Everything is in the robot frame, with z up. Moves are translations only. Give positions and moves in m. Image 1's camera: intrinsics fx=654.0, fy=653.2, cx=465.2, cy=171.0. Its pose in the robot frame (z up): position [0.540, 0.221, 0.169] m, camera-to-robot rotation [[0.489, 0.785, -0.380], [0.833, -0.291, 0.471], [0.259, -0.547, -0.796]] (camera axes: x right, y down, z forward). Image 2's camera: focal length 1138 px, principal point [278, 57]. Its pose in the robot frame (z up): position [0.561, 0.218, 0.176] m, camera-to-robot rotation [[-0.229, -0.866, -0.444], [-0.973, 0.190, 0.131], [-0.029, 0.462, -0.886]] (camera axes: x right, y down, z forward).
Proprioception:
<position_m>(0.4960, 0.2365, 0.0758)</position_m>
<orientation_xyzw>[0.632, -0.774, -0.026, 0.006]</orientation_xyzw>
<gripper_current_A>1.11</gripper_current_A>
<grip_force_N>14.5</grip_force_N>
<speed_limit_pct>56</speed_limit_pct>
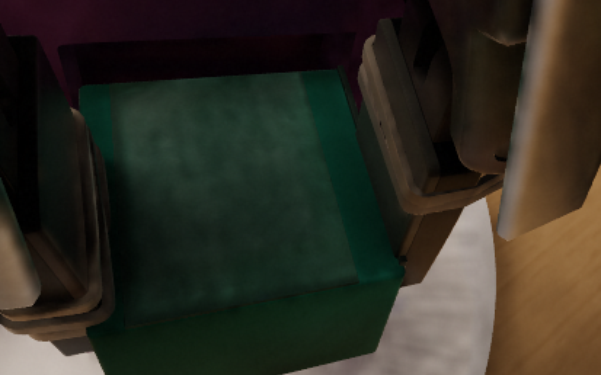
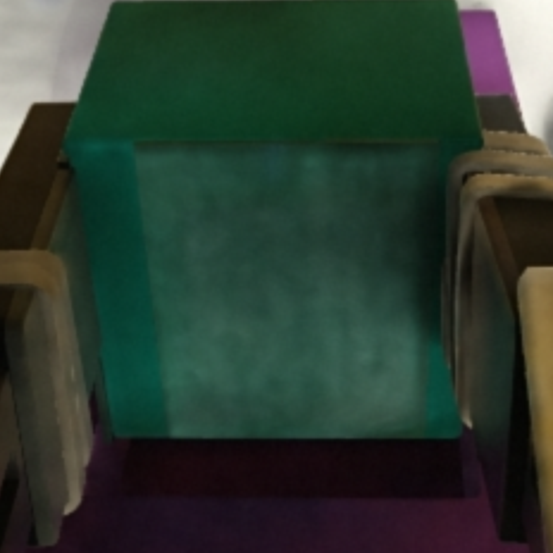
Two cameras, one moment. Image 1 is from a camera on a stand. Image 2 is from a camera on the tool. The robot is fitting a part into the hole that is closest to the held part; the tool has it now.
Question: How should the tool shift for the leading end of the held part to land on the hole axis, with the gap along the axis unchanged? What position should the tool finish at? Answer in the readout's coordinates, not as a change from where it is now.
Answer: (0.4960, 0.2366, 0.0781)
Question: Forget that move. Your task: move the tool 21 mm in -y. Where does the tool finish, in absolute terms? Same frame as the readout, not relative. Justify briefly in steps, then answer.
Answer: Now at (0.4960, 0.2365, 0.0758)
Move by (0.0000, -0.0210, 0.0000)
x: 0.4960 + 0.0000 = 0.4960
y: 0.2365 - 0.0210 = 0.2155
z: 0.0758 + 0.0000 = 0.0758
Final answer: (0.4960, 0.2155, 0.0758)
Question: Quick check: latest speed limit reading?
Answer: 56%
